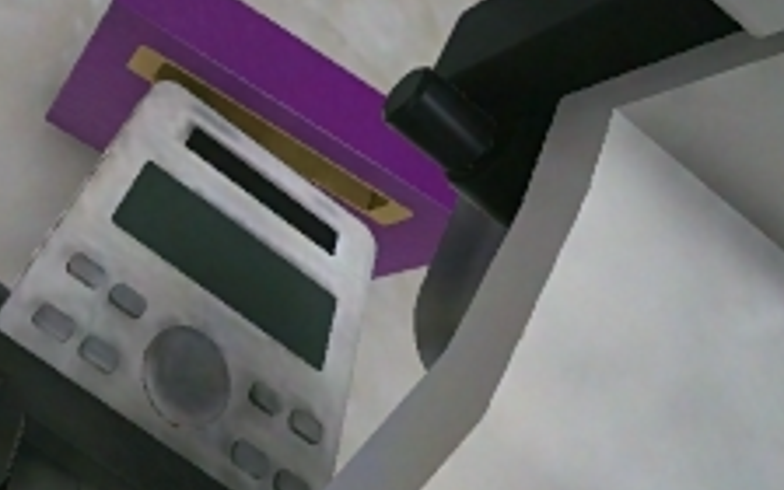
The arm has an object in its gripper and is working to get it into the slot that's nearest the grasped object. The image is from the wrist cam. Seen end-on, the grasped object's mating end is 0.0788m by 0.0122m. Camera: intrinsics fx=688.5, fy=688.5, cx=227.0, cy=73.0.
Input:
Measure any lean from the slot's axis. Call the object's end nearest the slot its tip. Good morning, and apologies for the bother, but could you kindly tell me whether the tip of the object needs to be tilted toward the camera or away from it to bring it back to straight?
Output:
Toward
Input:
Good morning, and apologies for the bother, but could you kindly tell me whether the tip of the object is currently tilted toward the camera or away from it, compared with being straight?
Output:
Away
